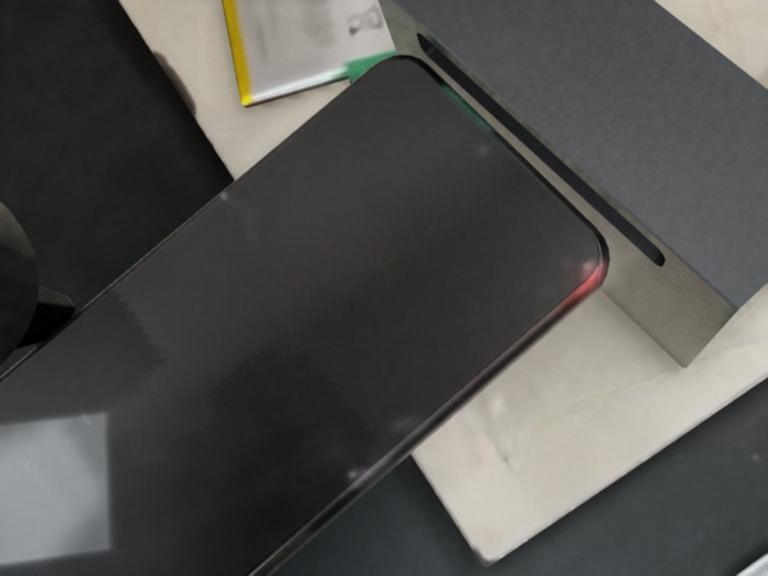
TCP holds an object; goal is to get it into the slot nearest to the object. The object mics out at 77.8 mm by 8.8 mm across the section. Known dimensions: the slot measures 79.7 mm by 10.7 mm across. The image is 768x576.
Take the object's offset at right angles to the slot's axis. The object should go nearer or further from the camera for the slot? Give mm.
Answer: Nearer, 5.4 mm.
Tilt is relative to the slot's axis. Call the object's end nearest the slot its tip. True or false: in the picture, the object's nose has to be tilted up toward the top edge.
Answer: True
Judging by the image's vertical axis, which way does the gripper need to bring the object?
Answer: Down
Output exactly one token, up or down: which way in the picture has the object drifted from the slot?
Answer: up
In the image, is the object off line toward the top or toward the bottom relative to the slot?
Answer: Toward the top
